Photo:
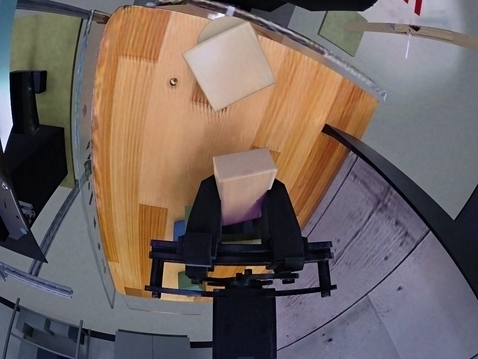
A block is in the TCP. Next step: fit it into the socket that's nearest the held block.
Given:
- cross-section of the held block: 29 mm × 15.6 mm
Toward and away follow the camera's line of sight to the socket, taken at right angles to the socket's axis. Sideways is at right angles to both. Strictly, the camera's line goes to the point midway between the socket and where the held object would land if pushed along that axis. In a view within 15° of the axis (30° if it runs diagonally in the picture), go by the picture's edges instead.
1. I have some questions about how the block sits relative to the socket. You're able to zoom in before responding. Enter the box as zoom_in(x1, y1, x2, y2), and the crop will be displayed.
zoom_in(190, 140, 310, 260)
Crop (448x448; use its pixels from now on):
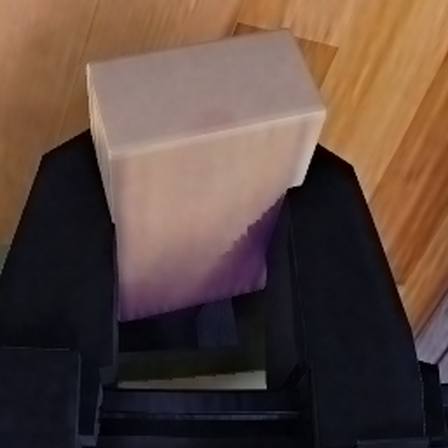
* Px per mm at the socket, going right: 5.0
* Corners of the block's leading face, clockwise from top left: [101, 253], [241, 222], [264, 290], [119, 325]
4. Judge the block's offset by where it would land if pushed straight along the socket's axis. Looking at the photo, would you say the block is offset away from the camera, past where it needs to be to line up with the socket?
Yes
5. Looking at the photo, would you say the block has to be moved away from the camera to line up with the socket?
No
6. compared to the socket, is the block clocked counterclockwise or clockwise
counterclockwise
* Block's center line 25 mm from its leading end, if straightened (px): [208, 219]
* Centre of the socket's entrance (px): [158, 309]
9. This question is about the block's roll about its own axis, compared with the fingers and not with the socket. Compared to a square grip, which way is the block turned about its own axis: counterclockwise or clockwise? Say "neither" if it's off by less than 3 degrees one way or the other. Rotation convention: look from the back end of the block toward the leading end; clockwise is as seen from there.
Counterclockwise
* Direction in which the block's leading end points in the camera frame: [-0.05, 0.54, 0.84]
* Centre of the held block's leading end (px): [182, 272]
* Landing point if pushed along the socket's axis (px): [176, 284]
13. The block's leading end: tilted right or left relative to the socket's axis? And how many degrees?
7.8 degrees right
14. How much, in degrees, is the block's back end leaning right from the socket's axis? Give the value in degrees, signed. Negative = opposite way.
-7.8
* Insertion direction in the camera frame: [-0.18, 0.50, 0.85]
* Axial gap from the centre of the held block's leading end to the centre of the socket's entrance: 7.1 mm
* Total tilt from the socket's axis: 7.8 degrees
